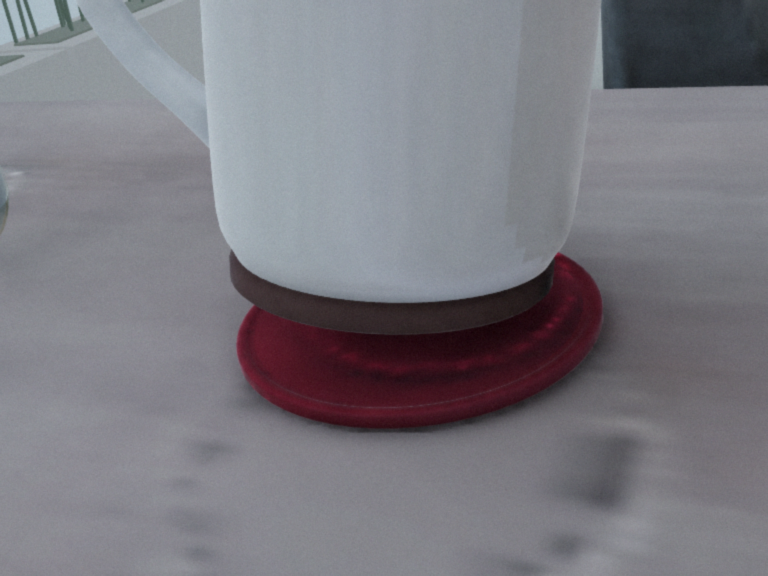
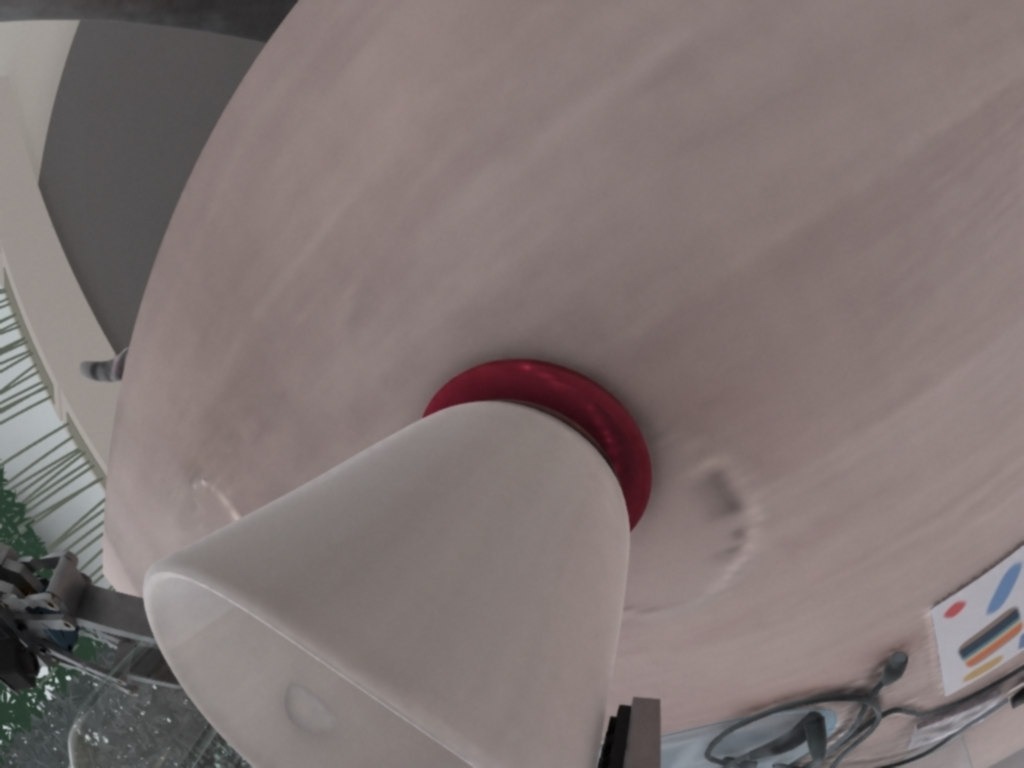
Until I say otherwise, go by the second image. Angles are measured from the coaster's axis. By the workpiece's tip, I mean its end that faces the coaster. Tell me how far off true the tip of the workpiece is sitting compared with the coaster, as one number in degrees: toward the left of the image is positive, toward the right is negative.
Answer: -5°
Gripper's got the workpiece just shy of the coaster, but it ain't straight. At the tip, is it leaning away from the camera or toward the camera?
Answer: Away
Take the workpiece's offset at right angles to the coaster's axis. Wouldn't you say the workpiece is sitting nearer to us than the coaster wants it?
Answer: No
